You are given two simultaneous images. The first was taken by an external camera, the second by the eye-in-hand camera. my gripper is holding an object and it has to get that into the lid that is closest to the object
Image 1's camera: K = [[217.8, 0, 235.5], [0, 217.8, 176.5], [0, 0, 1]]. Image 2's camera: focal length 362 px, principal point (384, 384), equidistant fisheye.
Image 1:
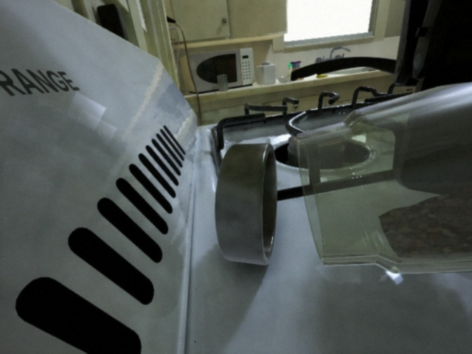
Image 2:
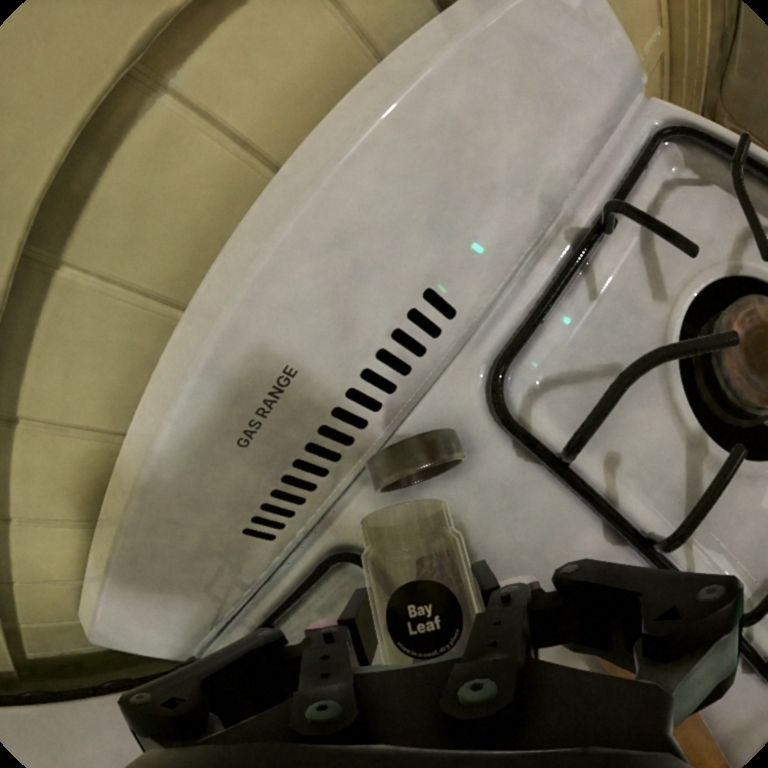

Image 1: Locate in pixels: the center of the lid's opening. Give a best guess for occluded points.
(271, 202)

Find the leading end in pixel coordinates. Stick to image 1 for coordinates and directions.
(310, 197)

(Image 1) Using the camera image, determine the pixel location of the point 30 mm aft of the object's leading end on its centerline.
(437, 177)

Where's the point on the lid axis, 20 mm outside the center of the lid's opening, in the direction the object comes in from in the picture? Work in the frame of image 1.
(329, 205)

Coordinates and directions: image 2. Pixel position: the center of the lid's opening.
(421, 476)

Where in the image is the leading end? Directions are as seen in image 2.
(403, 514)

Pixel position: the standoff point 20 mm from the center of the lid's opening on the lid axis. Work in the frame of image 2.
(437, 518)

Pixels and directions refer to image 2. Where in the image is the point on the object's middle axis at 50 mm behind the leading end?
(431, 627)

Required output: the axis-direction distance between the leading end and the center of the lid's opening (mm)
13.3 mm

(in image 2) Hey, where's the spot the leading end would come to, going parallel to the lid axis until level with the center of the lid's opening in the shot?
(393, 485)

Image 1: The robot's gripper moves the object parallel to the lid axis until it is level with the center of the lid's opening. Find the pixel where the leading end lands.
(266, 195)

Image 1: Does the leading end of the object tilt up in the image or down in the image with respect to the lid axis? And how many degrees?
down, 11°

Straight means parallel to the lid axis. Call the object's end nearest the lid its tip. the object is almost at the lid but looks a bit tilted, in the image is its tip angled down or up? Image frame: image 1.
its tip is angled down.

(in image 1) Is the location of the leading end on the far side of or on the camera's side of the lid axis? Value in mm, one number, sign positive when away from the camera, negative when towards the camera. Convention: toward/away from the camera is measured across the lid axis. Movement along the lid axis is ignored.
-13.1

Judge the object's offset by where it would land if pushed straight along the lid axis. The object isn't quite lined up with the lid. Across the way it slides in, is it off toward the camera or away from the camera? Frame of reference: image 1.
toward

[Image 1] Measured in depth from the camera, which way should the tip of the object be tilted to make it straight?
Toward the camera

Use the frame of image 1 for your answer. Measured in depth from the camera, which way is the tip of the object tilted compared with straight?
Away from the camera

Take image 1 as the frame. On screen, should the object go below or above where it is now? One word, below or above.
below

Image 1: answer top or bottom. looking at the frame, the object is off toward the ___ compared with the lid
top

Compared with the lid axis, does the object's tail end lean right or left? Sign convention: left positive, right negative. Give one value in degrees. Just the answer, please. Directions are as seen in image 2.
+6

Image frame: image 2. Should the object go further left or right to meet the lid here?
right

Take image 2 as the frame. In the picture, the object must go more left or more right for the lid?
More right
